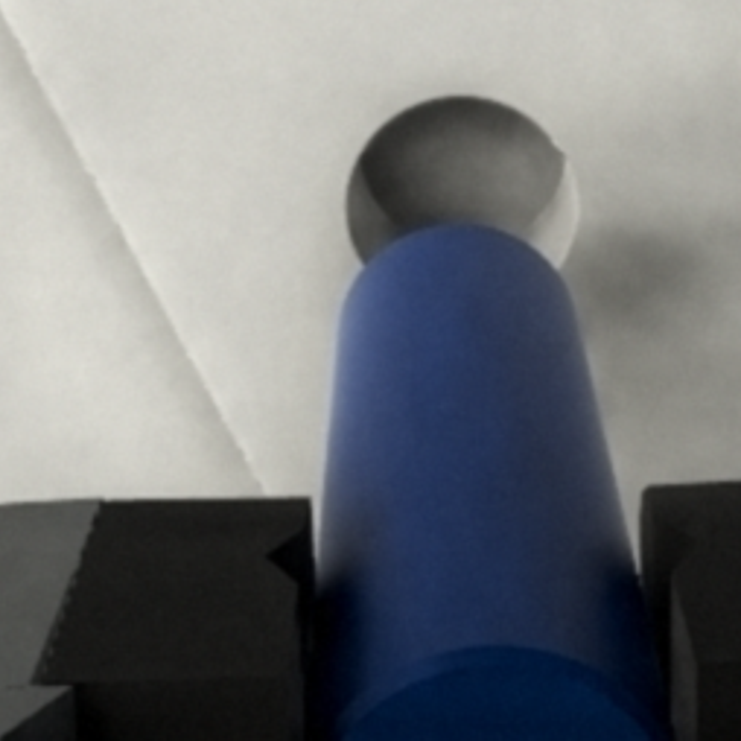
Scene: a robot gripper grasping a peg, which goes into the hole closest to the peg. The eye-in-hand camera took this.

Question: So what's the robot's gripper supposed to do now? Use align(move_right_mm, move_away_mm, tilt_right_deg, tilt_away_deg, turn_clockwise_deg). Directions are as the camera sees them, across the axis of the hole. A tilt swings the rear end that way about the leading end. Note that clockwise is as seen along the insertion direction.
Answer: align(0.1, -3.9, -2, 1, 0)
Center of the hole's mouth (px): [461, 208]
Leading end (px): [458, 337]
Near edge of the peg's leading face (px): [459, 220]
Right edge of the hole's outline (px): [576, 210]
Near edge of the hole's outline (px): [463, 97]
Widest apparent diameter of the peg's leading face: 242 px
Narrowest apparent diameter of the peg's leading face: 230 px
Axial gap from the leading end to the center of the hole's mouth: 13.7 mm
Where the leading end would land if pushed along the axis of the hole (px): [459, 259]
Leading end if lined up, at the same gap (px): [460, 281]
